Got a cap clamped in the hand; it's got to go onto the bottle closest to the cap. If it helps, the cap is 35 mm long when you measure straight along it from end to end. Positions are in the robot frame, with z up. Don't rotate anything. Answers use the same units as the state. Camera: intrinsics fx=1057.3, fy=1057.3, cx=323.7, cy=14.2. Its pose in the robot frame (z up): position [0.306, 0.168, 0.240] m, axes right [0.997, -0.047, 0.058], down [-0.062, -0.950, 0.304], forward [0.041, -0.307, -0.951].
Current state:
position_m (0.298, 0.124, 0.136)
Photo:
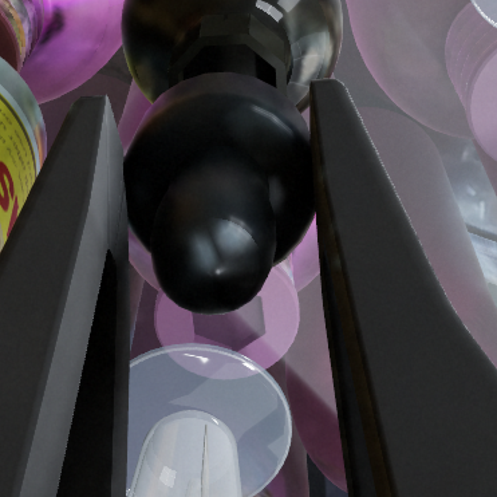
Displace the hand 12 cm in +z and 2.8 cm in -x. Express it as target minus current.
(-0.028, 0.000, 0.120)
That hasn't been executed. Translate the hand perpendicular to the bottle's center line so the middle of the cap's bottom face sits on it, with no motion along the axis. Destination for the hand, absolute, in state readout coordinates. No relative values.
(0.298, 0.126, 0.136)
